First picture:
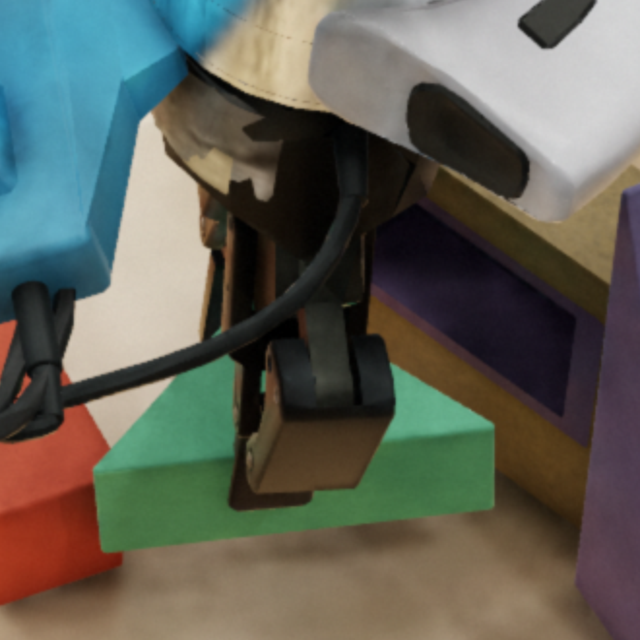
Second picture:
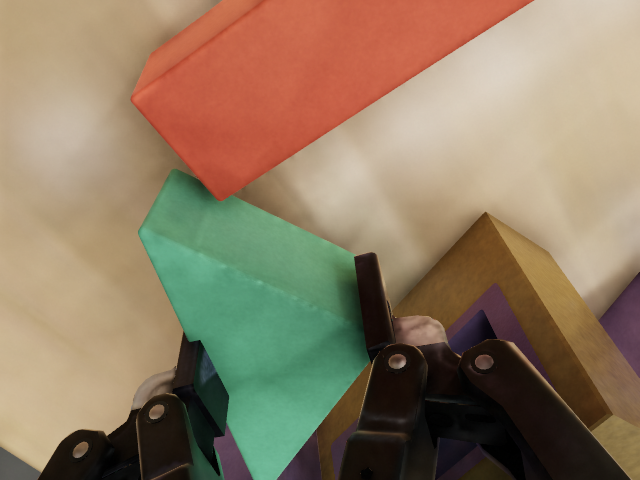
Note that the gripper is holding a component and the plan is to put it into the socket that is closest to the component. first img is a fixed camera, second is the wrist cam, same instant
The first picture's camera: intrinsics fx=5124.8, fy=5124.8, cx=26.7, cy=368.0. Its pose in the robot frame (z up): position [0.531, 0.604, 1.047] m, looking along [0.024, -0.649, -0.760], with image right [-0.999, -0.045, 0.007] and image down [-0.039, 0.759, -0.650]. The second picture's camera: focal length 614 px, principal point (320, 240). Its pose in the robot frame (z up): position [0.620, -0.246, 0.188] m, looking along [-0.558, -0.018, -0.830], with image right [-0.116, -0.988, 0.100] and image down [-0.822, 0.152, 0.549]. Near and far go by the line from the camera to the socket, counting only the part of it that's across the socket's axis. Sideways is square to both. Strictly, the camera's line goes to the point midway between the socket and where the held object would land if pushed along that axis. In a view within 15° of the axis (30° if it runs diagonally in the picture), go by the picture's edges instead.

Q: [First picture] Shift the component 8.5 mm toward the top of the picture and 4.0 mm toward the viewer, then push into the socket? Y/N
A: No. Tilt the component's rear end 8.9° toward the top of the picture and 3.8° toward the viewer, pivoting on its leading end. Then make that move, and push it straight in.
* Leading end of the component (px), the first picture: (378, 393)
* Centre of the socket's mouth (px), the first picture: (456, 288)
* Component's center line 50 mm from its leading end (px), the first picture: (260, 528)
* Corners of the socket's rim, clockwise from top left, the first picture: (351, 156), (577, 315), (562, 419), (342, 261)
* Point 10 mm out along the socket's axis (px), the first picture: (431, 308)
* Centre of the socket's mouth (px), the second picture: (422, 425)
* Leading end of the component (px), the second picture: (321, 381)
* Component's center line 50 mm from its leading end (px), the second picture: (176, 319)
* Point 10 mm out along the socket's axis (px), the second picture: (399, 415)
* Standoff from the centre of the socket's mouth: 35.9 mm
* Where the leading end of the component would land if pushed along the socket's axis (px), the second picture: (406, 417)
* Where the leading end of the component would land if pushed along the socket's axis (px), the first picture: (471, 318)
